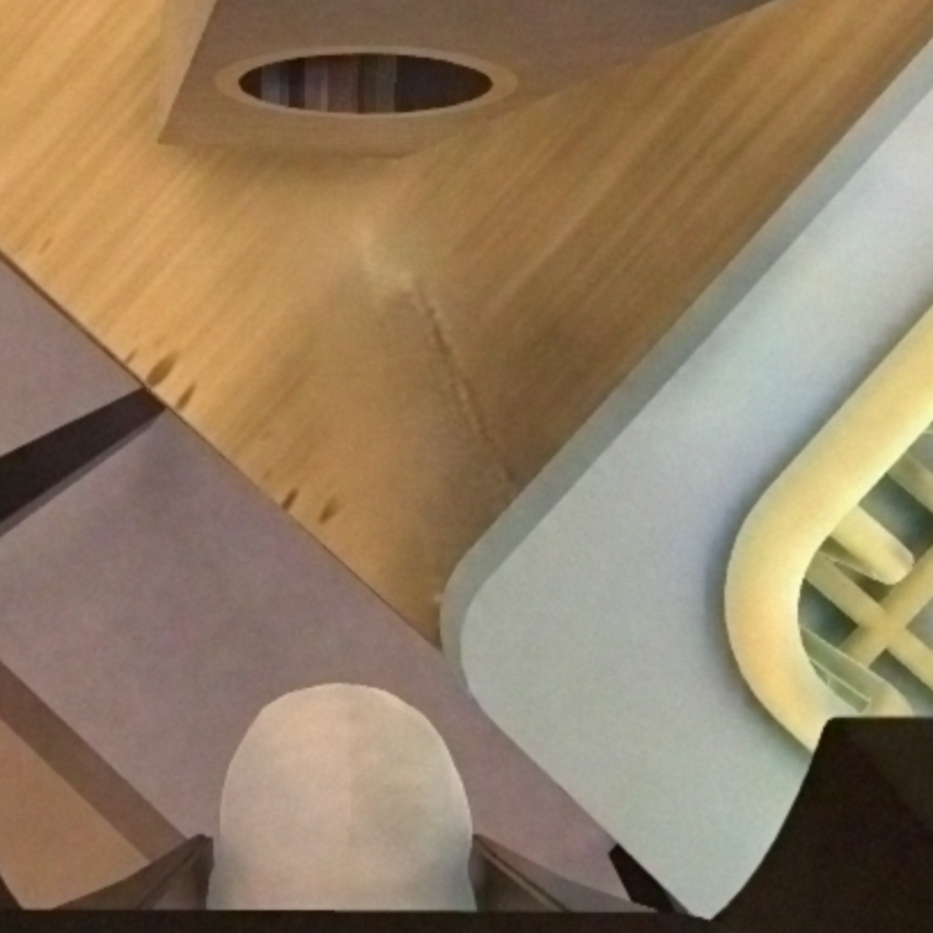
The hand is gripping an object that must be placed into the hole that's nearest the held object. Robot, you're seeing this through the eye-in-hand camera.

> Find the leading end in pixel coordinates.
[349, 695]
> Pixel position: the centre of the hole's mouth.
[363, 87]
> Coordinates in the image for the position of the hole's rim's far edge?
[362, 113]
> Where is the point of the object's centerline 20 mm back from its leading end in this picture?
[345, 827]
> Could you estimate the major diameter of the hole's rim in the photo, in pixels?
254
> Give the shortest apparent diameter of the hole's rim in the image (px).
60
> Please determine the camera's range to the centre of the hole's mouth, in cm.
14.2 cm
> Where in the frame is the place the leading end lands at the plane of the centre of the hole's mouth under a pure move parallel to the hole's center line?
[366, 82]
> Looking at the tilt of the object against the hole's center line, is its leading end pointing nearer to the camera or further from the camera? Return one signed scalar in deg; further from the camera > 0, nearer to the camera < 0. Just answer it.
-1
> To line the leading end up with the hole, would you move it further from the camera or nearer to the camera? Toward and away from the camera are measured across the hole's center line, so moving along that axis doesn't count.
Further
